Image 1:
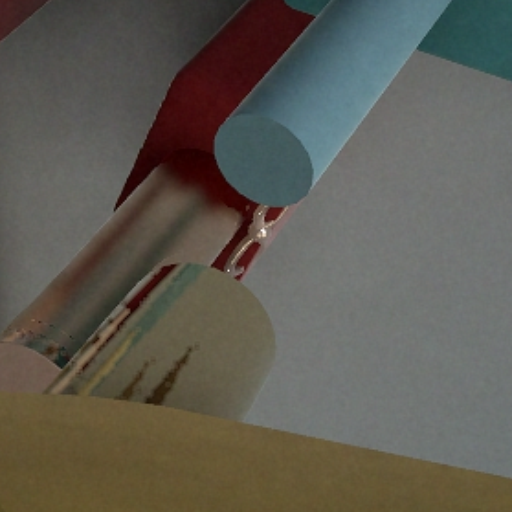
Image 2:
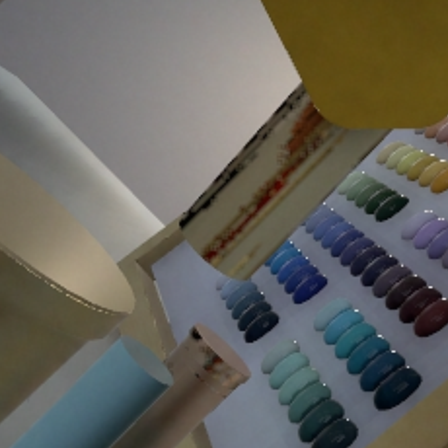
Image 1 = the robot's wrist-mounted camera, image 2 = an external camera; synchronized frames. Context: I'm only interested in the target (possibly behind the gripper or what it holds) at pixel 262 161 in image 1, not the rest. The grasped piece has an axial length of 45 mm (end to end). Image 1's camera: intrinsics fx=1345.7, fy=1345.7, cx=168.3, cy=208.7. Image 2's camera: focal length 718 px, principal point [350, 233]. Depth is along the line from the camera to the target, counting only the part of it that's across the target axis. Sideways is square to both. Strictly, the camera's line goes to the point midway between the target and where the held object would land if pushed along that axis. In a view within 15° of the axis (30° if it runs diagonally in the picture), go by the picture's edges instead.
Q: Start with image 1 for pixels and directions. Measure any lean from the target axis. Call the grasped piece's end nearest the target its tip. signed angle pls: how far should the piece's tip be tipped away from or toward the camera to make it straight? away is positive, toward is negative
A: -14°
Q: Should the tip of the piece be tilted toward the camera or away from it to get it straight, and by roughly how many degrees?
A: Toward the camera, 14°
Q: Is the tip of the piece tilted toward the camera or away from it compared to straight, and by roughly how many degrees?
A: Away from the camera, 14°
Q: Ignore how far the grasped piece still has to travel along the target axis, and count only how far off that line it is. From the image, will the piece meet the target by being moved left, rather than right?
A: Yes
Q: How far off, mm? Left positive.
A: -5 mm
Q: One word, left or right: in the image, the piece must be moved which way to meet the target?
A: left
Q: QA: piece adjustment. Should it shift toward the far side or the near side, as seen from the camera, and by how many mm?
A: Near side, 3 mm
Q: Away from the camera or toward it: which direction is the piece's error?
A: Away from the camera.
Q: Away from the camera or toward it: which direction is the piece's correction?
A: Toward the camera.
